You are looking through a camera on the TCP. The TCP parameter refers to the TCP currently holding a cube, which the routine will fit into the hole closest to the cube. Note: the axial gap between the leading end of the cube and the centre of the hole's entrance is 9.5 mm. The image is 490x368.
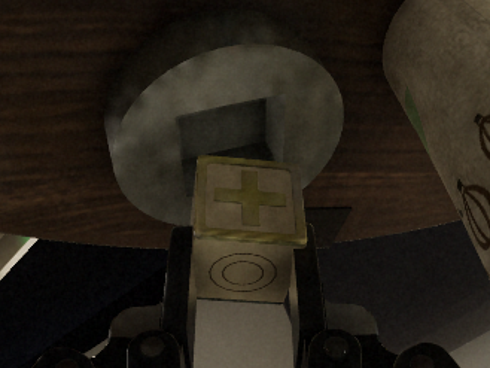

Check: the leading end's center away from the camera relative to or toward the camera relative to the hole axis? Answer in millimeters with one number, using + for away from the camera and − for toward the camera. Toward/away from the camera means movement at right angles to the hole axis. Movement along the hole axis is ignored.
10.1
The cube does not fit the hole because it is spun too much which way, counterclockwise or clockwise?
clockwise
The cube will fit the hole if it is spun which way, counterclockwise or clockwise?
counterclockwise
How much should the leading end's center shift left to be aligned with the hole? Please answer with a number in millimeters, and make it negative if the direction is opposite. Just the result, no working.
-3.1
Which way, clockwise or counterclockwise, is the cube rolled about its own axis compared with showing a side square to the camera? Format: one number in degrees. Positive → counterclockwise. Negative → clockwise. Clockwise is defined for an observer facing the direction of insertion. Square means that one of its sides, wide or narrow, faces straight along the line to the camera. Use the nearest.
-9
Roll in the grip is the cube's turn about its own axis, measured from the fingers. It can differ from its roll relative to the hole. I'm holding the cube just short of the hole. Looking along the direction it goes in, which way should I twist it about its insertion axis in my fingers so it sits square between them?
Counterclockwise
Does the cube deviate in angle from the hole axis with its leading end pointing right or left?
Right
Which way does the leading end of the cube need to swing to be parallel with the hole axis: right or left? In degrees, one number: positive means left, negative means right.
15
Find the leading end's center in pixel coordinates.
(241, 194)
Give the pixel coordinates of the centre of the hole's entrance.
(233, 148)
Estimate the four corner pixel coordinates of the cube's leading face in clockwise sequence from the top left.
(197, 153), (299, 162), (278, 229), (189, 222)
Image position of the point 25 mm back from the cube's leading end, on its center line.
(242, 261)
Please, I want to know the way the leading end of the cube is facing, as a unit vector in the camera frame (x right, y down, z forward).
[0.01, -0.81, 0.58]
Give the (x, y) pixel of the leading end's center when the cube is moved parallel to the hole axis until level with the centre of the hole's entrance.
(232, 172)
